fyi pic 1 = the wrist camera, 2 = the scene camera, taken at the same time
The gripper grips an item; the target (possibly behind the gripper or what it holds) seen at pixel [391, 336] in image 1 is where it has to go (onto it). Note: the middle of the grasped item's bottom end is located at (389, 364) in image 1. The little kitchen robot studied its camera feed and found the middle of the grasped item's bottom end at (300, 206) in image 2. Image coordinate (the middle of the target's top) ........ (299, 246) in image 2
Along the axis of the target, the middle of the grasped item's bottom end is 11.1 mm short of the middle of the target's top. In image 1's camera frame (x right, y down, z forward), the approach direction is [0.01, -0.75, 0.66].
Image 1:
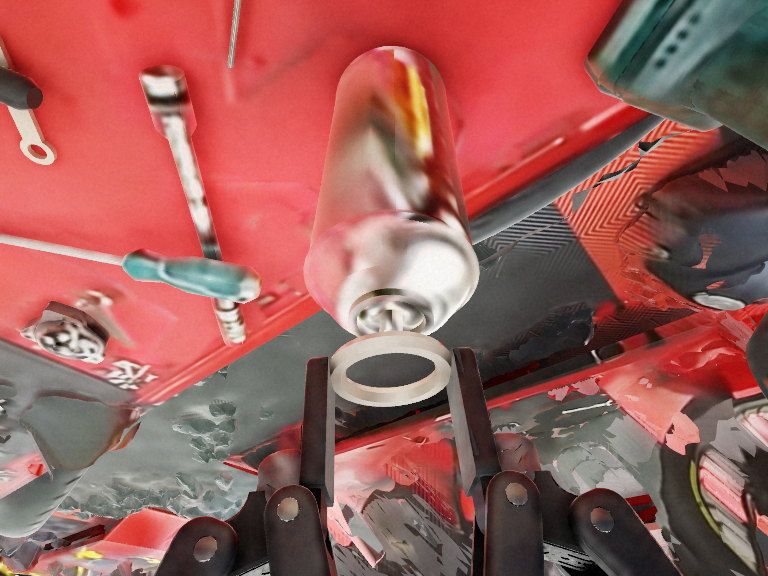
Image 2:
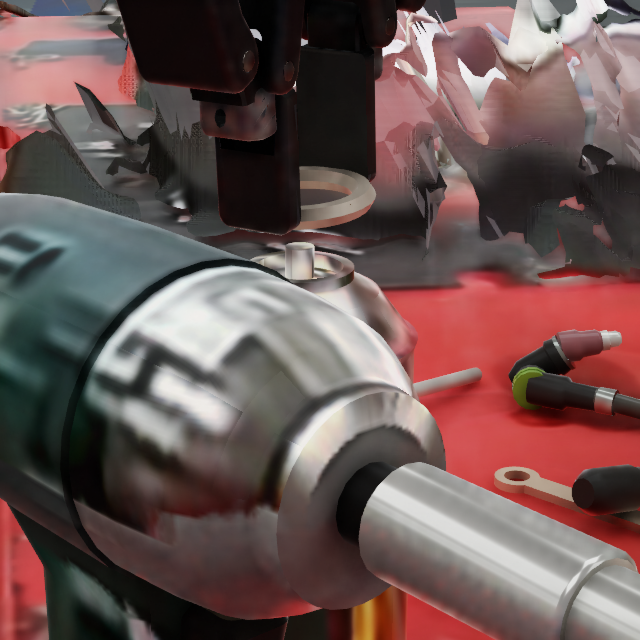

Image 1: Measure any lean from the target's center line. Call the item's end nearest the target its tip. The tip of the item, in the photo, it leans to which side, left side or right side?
left
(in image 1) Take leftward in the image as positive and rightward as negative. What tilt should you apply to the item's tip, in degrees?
-4°
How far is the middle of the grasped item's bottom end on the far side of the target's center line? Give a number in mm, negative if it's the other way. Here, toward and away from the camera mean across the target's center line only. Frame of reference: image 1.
0.1
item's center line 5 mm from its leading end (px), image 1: (391, 378)
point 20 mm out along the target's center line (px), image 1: (391, 389)
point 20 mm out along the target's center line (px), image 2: (300, 175)
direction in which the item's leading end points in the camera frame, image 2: [0.05, 0.92, 0.38]
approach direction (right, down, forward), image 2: [-0.01, 0.94, 0.33]
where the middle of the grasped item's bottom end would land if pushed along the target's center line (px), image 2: (300, 245)
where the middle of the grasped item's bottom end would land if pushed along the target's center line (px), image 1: (390, 336)
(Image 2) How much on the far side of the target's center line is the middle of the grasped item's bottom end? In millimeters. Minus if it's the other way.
0.4
